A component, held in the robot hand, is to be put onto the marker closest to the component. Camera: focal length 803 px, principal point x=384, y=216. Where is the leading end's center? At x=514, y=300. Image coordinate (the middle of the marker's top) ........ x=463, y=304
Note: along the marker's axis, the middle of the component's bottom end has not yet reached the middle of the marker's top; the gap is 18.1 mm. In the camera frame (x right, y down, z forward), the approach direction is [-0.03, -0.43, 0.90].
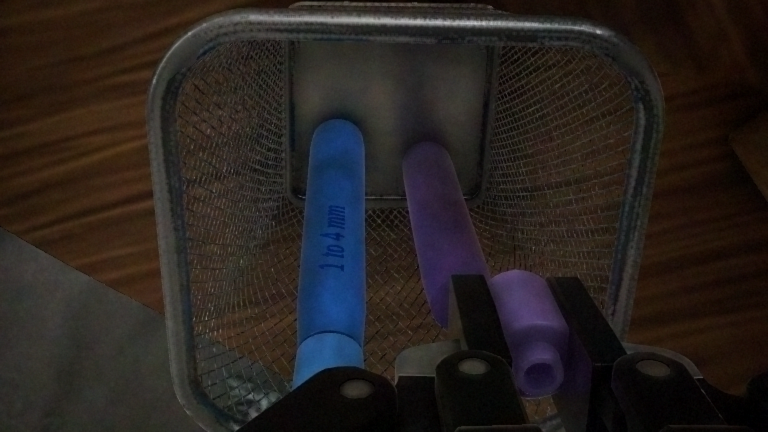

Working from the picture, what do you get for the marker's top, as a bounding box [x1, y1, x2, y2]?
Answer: [430, 275, 496, 332]

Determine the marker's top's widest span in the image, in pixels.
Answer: 66 px

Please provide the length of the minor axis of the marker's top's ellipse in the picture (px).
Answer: 56 px

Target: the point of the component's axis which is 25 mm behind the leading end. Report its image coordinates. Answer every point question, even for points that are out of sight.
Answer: x=537, y=374

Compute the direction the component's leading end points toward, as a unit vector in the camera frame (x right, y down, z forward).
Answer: [-0.02, -0.44, 0.90]

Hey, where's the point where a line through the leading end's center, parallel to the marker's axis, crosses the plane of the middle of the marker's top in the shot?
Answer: x=500, y=259

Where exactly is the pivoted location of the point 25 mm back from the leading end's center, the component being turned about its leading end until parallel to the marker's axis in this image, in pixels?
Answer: x=538, y=372

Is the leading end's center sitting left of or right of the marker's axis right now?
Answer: right

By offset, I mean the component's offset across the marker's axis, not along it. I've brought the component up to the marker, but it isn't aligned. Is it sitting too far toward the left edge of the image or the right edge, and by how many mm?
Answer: The right edge, 11 mm

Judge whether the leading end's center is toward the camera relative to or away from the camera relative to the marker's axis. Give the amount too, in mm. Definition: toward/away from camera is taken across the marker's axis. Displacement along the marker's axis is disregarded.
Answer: toward, 9 mm

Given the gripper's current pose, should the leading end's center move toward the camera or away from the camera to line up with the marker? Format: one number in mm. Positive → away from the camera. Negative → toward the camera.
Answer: 9

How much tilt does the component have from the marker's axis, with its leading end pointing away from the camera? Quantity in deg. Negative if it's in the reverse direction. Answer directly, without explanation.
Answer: -1

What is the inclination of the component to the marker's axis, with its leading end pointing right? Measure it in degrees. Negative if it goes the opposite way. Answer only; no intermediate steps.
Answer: 0

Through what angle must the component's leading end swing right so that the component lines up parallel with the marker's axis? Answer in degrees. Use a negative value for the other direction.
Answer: 0
